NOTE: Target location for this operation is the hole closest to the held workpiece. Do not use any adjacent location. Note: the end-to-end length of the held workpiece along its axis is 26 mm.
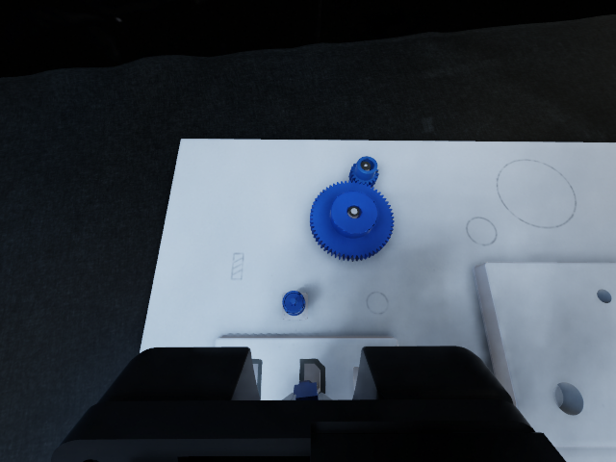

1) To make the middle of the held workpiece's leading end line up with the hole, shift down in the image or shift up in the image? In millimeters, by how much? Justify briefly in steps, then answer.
Leading end at [307, 395], hole at [312, 380]
Gap along the axis ≈ 10.0 mm
Pushed straight in, it lands at [307, 392]
Its miss has a component of 11.8 px down in the image
Scale that way ≈ 1.87 px/mm
Offset = 11.8 / 1.87 = 6.3 mm
Answer: up, 6.3 mm
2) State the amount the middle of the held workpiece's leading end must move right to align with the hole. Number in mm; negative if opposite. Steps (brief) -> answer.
Leading end at [307, 395], hole at [312, 380]
Gap along the axis ≈ 10.0 mm
Pushed straight in, it lands at [307, 392]
Its miss has a component of 5.2 px left
Scale that way ≈ 1.66 px/mm
Offset = 5.2 / 1.66 = 3.1 mm
Answer: 3.1
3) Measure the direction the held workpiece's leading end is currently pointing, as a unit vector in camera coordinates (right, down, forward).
[0.00, 0.14, 0.99]
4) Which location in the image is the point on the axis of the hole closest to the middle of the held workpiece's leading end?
[312, 383]
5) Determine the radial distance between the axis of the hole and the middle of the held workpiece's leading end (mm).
7.0 mm
